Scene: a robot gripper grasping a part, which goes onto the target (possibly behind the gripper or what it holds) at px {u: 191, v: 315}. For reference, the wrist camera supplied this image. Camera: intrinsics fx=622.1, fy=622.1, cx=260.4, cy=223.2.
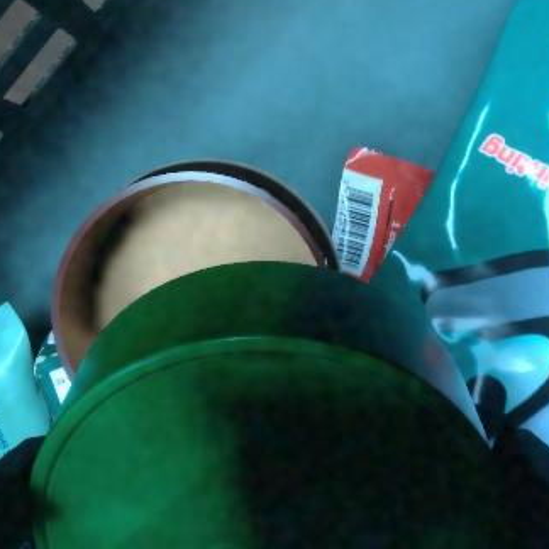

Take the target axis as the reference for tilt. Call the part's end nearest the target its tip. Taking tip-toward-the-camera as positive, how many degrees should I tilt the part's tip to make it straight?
-17 degrees
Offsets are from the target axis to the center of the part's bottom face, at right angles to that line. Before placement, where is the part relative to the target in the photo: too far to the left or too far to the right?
It's too far to the right.
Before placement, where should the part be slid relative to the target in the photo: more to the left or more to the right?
It should be slid more to the left.
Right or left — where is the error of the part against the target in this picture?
Right
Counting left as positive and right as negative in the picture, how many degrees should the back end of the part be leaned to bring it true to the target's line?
6°
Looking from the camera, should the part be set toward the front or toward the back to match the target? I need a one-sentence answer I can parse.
It should be set toward the front.
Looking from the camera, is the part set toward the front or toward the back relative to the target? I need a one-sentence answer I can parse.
It is set toward the back.
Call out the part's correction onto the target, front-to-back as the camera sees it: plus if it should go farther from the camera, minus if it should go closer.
-10.1 mm
